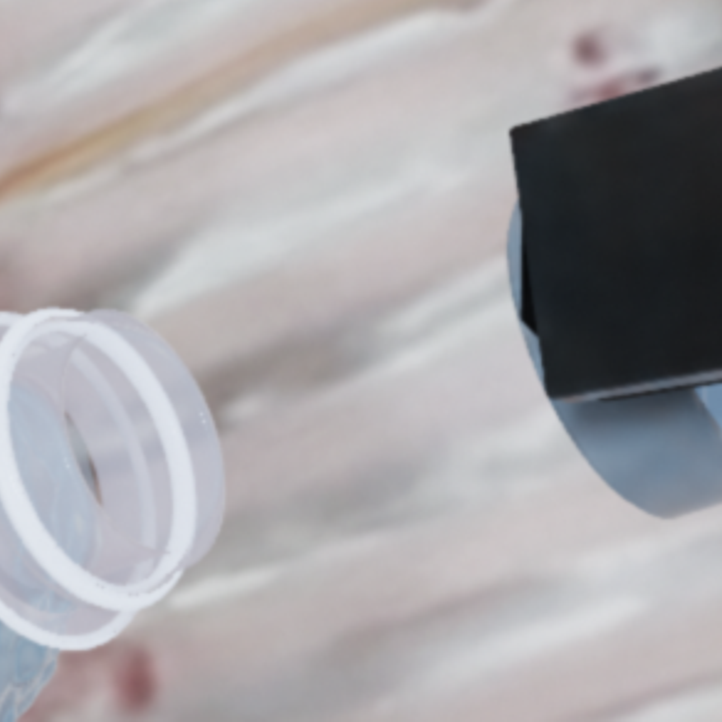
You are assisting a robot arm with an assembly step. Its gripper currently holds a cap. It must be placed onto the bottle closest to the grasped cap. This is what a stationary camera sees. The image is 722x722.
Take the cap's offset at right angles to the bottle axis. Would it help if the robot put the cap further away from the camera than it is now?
No

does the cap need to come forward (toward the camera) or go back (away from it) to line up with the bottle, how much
forward, 2.0 mm

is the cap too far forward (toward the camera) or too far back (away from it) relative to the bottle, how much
too far back, 2.0 mm

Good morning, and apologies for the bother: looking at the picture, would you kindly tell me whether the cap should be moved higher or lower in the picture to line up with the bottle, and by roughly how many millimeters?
Higher, by 8.1 mm

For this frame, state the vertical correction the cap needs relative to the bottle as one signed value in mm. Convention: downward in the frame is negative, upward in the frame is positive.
+8.1 mm

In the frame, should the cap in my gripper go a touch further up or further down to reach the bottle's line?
up
